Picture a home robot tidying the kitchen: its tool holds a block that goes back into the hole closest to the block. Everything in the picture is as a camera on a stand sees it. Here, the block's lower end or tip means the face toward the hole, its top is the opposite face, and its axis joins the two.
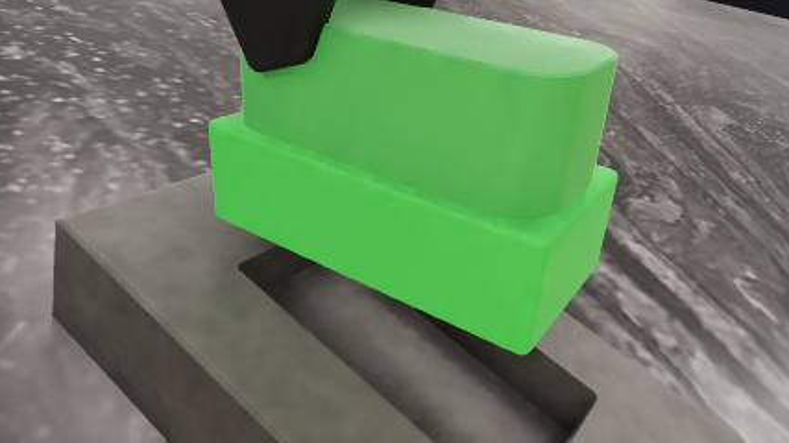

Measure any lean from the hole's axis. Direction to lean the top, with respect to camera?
Toward the camera.

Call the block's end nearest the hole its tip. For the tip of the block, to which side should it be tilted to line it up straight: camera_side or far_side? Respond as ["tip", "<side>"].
["tip", "far_side"]

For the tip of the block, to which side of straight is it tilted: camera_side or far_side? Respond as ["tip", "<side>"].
["tip", "camera_side"]

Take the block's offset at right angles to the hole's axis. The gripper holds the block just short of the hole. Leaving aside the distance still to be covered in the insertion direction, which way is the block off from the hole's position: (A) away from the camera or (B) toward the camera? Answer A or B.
A

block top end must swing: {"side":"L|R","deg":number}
{"side":"R","deg":15}

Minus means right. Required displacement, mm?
-10 mm

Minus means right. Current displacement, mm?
10 mm

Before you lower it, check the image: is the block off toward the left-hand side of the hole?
Yes

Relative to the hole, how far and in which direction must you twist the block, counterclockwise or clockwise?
Twist it 2° clockwise.

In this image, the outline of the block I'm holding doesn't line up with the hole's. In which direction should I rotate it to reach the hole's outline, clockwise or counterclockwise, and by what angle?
Clockwise, 2°.
